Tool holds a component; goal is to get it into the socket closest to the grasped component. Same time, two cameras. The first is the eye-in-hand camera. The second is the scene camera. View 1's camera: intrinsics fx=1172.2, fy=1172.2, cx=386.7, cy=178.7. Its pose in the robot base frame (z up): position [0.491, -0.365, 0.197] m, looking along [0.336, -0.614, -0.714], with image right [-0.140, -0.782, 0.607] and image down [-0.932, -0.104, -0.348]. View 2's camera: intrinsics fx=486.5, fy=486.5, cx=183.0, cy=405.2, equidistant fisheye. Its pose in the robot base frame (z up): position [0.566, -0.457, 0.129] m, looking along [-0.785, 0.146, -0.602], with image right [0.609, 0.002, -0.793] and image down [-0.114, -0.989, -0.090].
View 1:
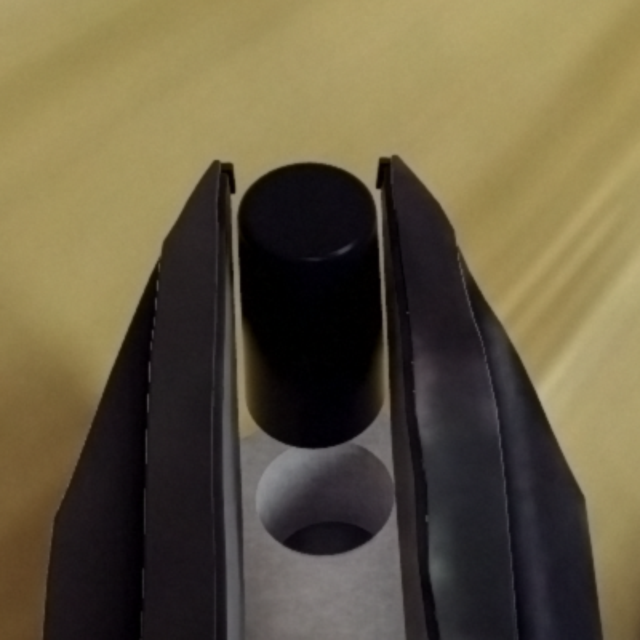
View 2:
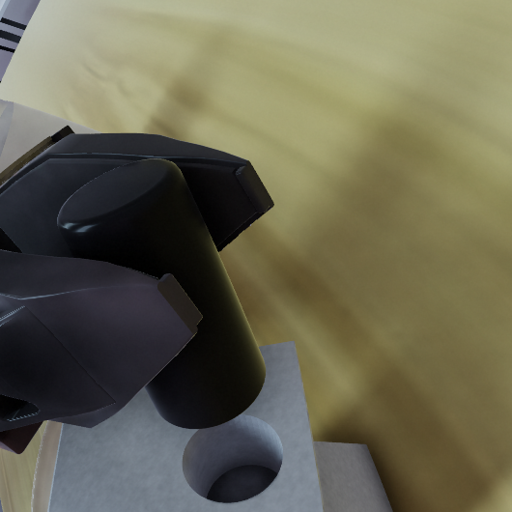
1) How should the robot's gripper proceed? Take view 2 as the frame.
Tilt the component's rear end 5 deg to the right and 4 deg toward the viewer, pivoting on its leading end. Then guide it straight in.
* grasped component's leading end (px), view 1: [315, 389]
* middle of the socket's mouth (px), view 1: [325, 494]
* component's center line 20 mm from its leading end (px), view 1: [310, 276]
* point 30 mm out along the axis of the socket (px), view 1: [314, 329]
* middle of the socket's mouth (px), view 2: [231, 456]
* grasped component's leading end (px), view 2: [208, 381]
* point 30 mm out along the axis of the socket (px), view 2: [187, 331]
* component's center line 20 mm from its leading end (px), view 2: [153, 267]
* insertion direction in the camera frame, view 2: [0.26, 0.59, 0.77]
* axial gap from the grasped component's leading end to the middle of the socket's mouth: 20 mm
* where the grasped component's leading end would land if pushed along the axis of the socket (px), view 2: [233, 455]
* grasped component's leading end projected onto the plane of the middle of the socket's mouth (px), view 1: [322, 493]
